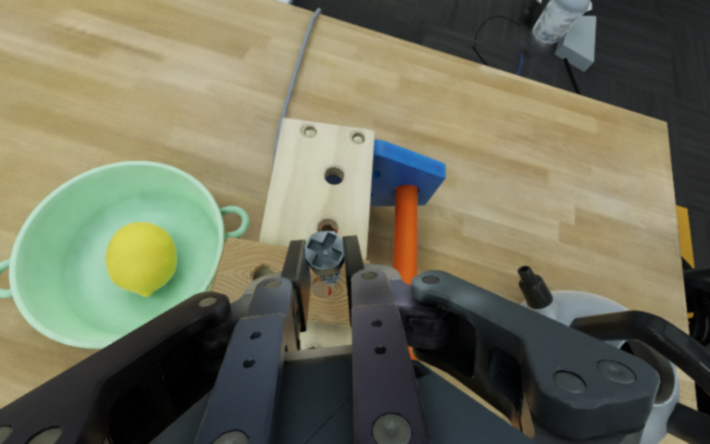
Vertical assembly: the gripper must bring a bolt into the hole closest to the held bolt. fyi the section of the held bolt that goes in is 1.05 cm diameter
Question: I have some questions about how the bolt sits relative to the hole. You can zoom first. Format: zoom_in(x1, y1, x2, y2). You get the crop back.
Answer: zoom_in(290, 240, 390, 340)
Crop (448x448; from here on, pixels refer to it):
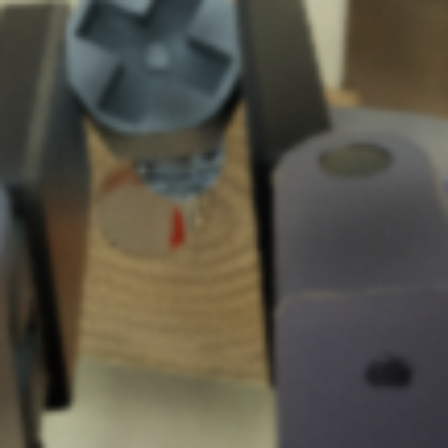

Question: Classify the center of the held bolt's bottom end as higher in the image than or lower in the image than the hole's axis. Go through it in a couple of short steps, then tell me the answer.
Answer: Lower end at (182, 168), hole at (148, 205)
Gap along the axis ≈ 10.8 mm
Pushed straight in, it lands at (178, 186)
Its miss has a component of 19.4 px up in the image
Scale that way ≈ 7.47 px/mm
Offset = 19.4 / 7.47 = 2.6 mm
Answer: Higher

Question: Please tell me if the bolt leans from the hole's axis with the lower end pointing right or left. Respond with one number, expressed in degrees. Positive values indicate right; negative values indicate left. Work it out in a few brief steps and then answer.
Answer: Lower end at (182, 168)
50 mm back along its center line: (155, 52)
If it were straight, that would be at (209, 56)
The difference has a component of 53.9 px left
At about 10.48 px/mm, that's 53.9 / 10.48 = 5.1 mm
Its tail end leans asin(5.1 / 50) = 6° that way, so its lower end points right
Answer: 6
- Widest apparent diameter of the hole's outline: 101 px
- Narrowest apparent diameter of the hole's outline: 98 px
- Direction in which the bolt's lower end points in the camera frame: [-0.01, 0.38, 0.93]
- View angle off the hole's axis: 11°
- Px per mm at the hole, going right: 7.6
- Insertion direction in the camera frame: [-0.12, 0.37, 0.92]
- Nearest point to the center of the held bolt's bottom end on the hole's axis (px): (151, 188)
